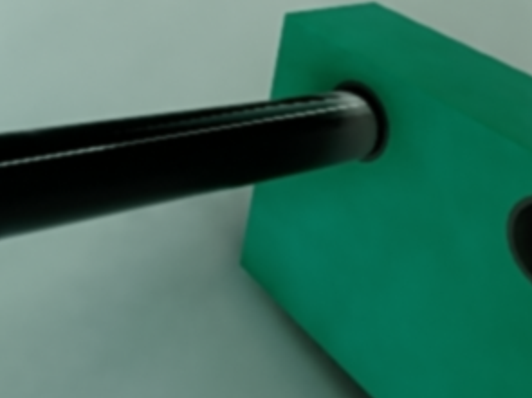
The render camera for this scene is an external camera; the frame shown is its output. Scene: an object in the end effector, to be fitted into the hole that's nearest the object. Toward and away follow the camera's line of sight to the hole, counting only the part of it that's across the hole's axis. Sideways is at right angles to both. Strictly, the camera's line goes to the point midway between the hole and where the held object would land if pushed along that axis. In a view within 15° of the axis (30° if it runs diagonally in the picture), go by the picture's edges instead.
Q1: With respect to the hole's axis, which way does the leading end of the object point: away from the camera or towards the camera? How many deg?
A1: Away, 10.4°
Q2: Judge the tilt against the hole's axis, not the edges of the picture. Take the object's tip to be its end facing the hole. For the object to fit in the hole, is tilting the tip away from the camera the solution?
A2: No
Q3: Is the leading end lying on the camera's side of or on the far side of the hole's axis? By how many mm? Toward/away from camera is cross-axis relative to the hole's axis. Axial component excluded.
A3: Camera's side, 5.1 mm
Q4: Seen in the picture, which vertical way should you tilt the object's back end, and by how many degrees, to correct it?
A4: Down, 2.2°
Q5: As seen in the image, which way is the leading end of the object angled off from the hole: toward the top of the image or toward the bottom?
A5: bottom
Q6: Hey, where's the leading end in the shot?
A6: x=352, y=125
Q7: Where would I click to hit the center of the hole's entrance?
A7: x=356, y=120
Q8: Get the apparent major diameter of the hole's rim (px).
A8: 73 px
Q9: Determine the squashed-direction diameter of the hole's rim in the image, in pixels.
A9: 50 px
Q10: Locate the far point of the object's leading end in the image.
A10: x=326, y=131
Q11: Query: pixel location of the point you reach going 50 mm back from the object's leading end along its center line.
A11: x=112, y=166
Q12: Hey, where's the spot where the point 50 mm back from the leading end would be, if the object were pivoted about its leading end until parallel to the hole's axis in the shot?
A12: x=77, y=192
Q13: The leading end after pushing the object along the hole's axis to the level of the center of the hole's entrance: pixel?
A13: x=379, y=118
